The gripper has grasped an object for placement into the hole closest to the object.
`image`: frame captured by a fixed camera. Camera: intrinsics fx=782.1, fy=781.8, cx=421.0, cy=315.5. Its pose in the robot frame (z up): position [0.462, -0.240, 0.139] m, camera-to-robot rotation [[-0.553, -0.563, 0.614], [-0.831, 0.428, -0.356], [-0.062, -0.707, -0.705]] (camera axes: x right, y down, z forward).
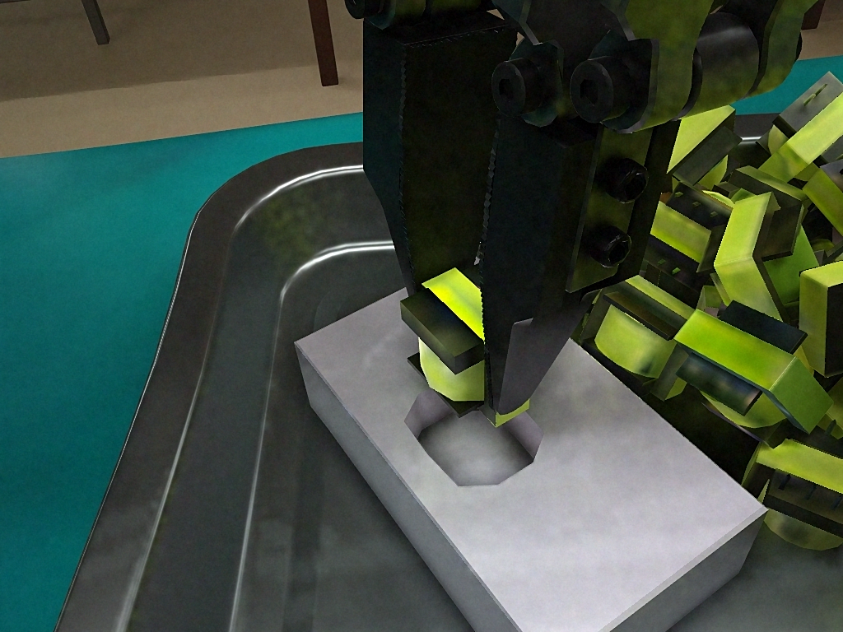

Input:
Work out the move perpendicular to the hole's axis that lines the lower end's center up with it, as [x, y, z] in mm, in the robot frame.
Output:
[-7.0, 5.2, 0.0]
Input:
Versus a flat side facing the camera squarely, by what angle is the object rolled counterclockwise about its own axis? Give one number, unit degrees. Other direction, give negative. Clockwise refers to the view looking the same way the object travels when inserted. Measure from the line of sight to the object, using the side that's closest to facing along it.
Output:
+36
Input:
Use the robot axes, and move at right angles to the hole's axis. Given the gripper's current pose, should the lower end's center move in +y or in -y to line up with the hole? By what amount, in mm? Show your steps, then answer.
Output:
Move right ≈ -0.2 mm, along [-0.58, -0.82, 0.00]
Move away from the camera ≈ -8.8 mm, along [0.82, -0.58, 0.00]
y: -0.2 × -0.82 + -8.8 × -0.58 = 5.3 mm
Answer: 5.3 mm +y
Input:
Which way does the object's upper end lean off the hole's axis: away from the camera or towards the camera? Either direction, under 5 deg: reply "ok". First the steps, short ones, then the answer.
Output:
If it were straight, the object would be seen about 40° from end-on
It's seen about 42° from end-on
Its upper end leans 42 - 40 = 2° away from the camera, so its lower end points towards the camera
Answer: ok
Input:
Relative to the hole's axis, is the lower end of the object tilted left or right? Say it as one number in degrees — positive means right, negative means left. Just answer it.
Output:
-1
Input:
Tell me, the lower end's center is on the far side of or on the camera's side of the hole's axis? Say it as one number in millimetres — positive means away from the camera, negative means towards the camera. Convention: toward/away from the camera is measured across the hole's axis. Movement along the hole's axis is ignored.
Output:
+8.8
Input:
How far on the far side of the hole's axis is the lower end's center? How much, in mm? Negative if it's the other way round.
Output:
+8.8
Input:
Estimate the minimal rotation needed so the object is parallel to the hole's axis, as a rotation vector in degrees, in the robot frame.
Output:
[-1, -1, 0]
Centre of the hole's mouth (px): [473, 427]
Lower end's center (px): [473, 377]
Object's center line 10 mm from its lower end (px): [472, 341]
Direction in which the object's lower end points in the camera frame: [0.05, 0.72, 0.69]
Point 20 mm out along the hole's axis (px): [471, 355]
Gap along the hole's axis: 3.9 mm
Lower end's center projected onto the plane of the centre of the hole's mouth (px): [473, 390]
